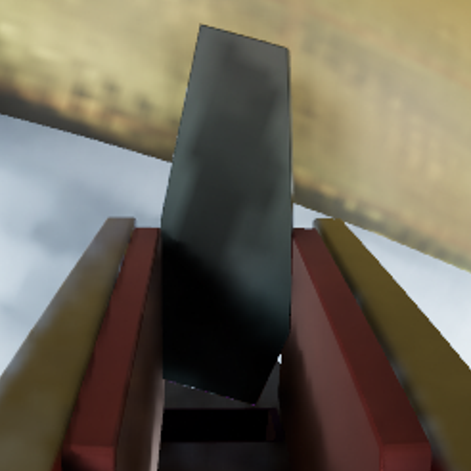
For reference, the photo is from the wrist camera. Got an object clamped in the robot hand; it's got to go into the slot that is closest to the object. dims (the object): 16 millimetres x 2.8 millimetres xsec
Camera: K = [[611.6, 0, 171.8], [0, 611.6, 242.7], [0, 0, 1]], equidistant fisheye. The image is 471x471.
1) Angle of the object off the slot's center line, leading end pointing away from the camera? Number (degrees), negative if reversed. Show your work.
If it were straight, the object would be seen about 55° from end-on
It's seen about 67° from end-on
Its rear end leans 67 - 55 = 12° away from the camera, so its leading end points toward the camera
=> -12

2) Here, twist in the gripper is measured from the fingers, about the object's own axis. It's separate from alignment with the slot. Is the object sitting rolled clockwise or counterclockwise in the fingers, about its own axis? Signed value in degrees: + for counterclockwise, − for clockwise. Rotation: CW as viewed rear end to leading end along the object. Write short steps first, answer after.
Across its leading end, its midline runs from (181, 392) to (261, 402)
Square in the fingers, that would run from (179, 396) to (261, 398)
So it's rolled about 14° clockwise
=> -14

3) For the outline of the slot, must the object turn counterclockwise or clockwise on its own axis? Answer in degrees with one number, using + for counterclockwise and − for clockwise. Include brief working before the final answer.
Across its leading end, its midline runs from (181, 392) to (261, 402)
Matched to the slot, that would run from (179, 397) to (261, 397)
So it's rolled about 18° clockwise
=> 18

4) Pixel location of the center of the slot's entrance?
(195, 425)

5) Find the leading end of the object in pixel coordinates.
(220, 397)

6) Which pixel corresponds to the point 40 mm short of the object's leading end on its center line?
(235, 56)

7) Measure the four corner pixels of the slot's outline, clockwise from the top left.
(118, 409), (269, 409), (277, 440), (115, 440)

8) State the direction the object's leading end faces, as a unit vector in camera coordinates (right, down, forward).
[-0.03, 0.99, 0.15]

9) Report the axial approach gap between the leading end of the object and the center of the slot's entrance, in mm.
4.5 mm

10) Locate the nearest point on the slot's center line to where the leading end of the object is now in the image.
(197, 395)
